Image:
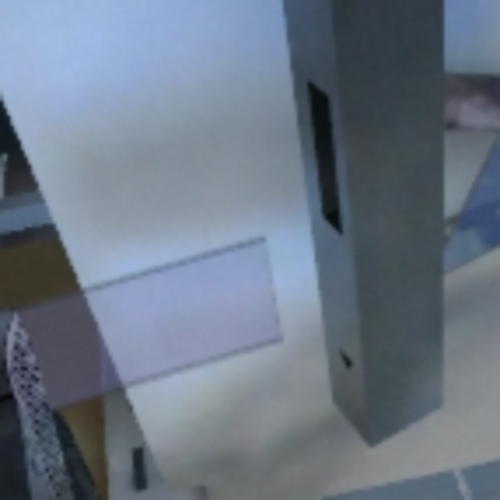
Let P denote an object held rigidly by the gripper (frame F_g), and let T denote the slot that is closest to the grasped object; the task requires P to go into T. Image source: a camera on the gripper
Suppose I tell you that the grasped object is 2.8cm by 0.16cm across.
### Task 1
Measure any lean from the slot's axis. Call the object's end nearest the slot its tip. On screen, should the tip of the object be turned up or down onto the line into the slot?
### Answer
up
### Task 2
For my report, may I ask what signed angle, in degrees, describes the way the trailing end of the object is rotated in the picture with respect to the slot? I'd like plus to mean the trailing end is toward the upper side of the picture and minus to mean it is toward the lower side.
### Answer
+10°
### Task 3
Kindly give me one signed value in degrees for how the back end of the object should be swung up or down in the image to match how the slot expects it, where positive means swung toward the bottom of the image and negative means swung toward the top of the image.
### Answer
+10°
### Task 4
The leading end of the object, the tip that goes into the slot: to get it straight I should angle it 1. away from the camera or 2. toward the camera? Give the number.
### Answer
1
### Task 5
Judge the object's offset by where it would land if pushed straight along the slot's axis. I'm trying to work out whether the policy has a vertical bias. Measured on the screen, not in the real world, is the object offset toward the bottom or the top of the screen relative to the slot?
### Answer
Bottom
